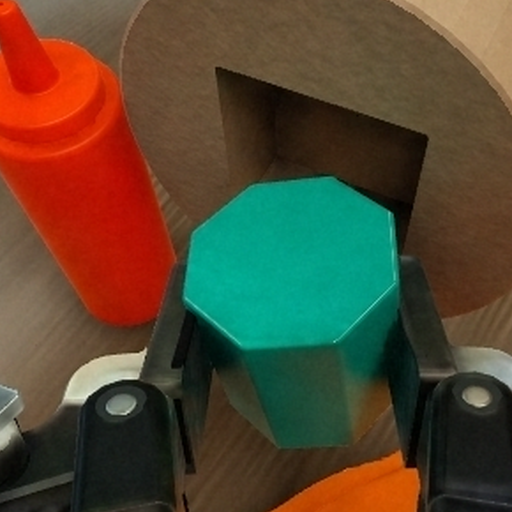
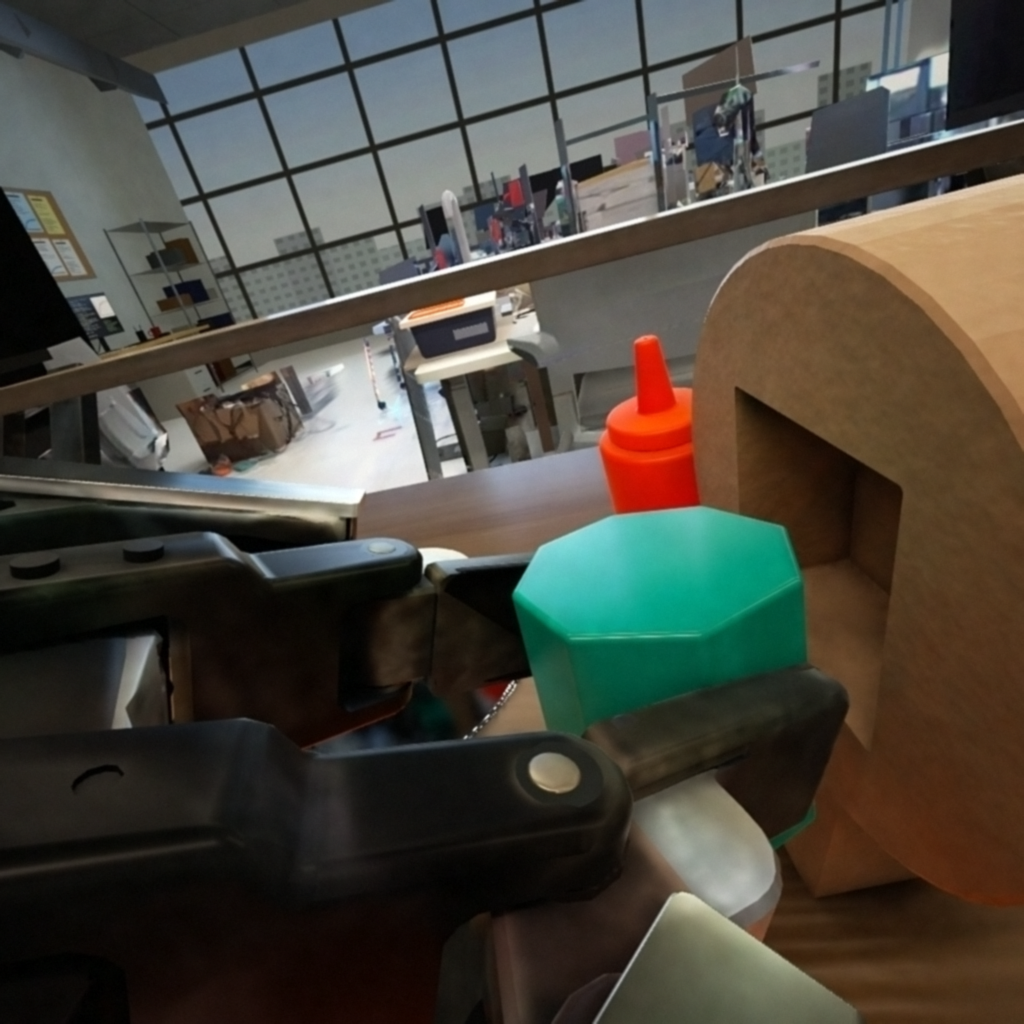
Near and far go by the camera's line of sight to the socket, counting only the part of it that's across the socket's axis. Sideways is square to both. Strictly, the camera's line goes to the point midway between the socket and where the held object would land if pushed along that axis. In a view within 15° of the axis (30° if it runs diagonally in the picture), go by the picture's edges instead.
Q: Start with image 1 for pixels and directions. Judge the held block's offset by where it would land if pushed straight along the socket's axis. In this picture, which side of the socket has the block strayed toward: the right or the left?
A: It has strayed toward the right.

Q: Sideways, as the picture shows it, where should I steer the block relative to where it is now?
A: Further left

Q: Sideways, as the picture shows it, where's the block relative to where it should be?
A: Too far right

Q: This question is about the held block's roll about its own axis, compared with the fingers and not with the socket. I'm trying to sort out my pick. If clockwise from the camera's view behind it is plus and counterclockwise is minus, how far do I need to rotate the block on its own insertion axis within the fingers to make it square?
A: 7°

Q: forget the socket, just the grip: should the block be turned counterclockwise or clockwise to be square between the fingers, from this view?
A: clockwise

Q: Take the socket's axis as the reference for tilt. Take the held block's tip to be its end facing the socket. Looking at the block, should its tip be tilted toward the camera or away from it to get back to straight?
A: toward

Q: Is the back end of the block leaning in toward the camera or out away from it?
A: toward

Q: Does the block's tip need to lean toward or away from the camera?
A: It needs to lean toward the camera.

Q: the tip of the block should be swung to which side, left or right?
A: right

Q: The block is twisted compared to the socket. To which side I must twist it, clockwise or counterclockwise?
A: Clockwise

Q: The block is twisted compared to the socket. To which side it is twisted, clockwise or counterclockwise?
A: Counterclockwise

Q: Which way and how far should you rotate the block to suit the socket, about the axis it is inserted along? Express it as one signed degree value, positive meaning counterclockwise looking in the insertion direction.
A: -8°

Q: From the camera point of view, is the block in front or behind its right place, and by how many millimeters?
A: Behind, 10.3 mm
